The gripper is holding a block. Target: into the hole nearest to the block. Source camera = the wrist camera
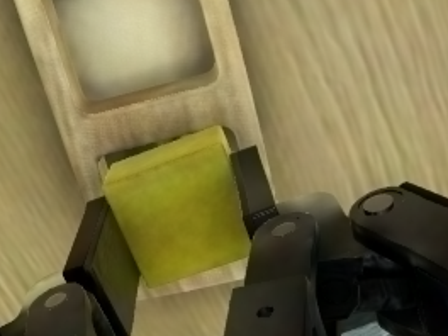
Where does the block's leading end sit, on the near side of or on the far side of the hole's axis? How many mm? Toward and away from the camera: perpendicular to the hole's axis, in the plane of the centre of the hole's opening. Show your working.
Leading end at [185, 194], hole at [180, 200]
Gap along the axis ≈ 9.6 mm
Pushed straight in, it lands at [185, 179]
Its miss has a component of 21.5 px to the near side
Scale that way ≈ 3.15 px/mm
Offset = 21.5 / 3.15 = 6.8 mm
Answer: 6.8 mm to the near side

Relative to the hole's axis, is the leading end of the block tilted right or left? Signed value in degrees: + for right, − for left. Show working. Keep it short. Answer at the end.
Leading end at [185, 194]
10 mm back along its center line: [184, 209]
If it were straight, that would be at [186, 212]
The difference has a component of 1.8 px left
At about 3.95 px/mm, that's 1.8 / 3.95 = 0.5 mm
Its tail end leans asin(0.5 / 10) = 3° that way, so its leading end points right
Answer: 3

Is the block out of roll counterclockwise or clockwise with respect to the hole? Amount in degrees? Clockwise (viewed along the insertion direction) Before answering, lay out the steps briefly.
Across its leading end, its midline runs from [132, 213] to [240, 175]
Matched to the hole, that would run from [129, 206] to [242, 181]
So it's rolled about 7° counterclockwise
Answer: 7° counterclockwise

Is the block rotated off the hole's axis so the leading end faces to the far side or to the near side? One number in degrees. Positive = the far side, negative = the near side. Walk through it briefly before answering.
Leading end at [185, 194]
10 mm back along its center line: [184, 209]
If it were straight, that would be at [186, 212]
The difference has a component of 3.2 px to the near side
At about 3.46 px/mm, that's 3.2 / 3.46 = 0.9 mm
Its tail end leans asin(0.9 / 10) = 5° that way, so its leading end points to the far side
Answer: 5
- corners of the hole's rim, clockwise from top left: [93, 156], [234, 122], [261, 241], [131, 269]
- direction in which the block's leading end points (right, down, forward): [0.11, -0.26, 0.96]
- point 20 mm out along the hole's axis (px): [181, 236]
